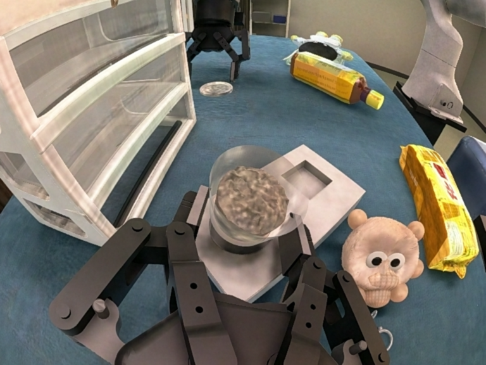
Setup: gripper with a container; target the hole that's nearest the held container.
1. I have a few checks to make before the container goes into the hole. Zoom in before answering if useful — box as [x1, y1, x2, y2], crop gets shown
[170, 160, 290, 280]
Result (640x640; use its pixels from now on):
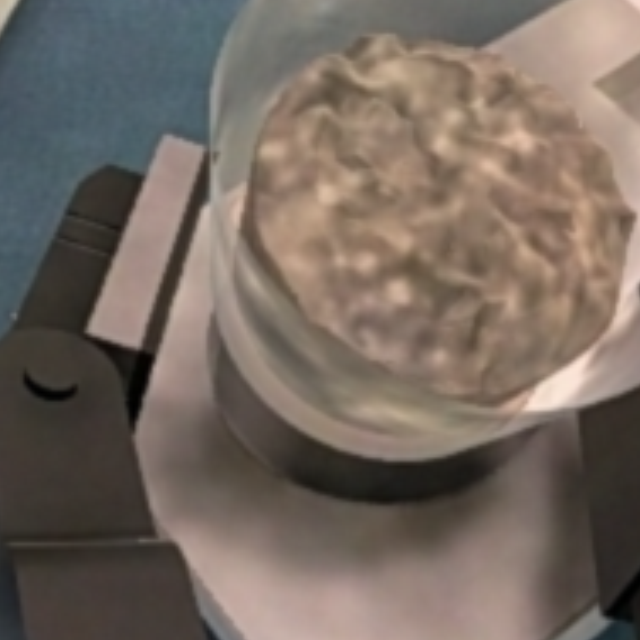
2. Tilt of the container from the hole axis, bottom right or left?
Left
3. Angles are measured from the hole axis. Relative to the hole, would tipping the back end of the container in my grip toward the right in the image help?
No
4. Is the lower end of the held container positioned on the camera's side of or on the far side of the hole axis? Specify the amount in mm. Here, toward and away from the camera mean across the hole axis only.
Camera's side, 0.3 mm
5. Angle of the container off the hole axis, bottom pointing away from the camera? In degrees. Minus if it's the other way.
8
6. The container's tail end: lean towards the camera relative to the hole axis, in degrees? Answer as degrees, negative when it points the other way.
8
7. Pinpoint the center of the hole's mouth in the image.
(384, 339)
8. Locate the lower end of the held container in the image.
(386, 292)
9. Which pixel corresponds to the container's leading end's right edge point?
(550, 313)
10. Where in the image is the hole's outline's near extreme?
(381, 504)
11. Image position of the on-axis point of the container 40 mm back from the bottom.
(493, 139)
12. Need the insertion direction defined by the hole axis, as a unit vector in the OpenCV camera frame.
[-0.01, 0.66, 0.75]
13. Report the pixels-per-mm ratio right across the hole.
7.0
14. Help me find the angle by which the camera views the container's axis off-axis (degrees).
29 degrees
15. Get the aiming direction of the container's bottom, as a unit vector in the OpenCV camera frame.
[-0.28, 0.52, 0.80]
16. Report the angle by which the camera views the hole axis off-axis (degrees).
30 degrees
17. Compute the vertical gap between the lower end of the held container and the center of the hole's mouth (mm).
12.9 mm
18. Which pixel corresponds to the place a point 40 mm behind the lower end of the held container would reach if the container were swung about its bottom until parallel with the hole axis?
(390, 88)
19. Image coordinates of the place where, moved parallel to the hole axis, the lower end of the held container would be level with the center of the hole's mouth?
(385, 341)
